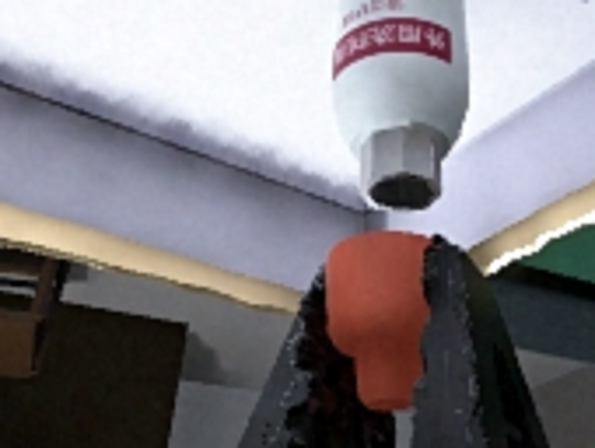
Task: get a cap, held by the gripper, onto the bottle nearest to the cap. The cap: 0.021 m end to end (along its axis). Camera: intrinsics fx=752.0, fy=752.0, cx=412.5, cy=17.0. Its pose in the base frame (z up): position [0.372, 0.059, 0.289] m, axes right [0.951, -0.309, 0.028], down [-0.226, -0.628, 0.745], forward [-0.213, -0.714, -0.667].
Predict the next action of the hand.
Shift the cap 2.2 mm right and 4.7 mm away from the camera. Then slide it straight on.
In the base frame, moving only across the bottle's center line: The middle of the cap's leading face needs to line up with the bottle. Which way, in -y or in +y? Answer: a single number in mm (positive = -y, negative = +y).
+5.1
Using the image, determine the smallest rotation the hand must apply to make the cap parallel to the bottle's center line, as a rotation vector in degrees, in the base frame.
[-1, 0, 0]
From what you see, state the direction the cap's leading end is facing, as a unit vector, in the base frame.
[0.00, 0.02, -1.00]
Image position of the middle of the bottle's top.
[400, 194]
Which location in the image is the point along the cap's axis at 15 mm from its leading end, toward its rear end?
[389, 358]
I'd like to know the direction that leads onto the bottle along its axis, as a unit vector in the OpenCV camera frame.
[-0.03, -0.74, 0.67]
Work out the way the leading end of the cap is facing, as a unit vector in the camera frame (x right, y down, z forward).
[-0.04, -0.76, 0.65]
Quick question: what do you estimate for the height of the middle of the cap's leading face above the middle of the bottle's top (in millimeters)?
13.4
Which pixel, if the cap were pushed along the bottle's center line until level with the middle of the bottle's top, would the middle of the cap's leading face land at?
[387, 180]
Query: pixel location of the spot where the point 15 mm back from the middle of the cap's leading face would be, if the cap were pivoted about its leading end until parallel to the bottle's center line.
[388, 358]
